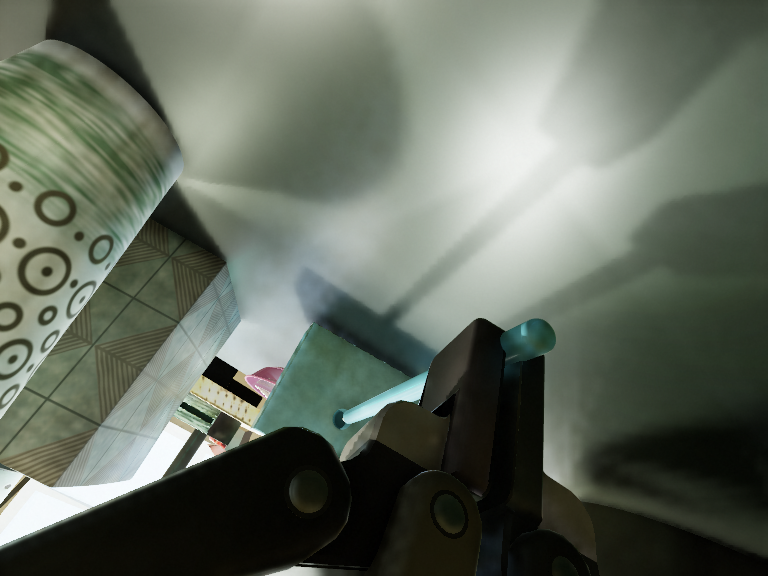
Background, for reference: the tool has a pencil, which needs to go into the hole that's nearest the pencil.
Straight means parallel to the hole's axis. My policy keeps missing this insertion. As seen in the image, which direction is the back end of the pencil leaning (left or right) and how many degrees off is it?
Left, 3 degrees

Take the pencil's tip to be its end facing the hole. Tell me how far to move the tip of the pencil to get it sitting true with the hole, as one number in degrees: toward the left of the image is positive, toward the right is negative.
3°

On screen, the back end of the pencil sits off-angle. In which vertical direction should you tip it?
Down

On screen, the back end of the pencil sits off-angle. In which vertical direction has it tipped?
Up
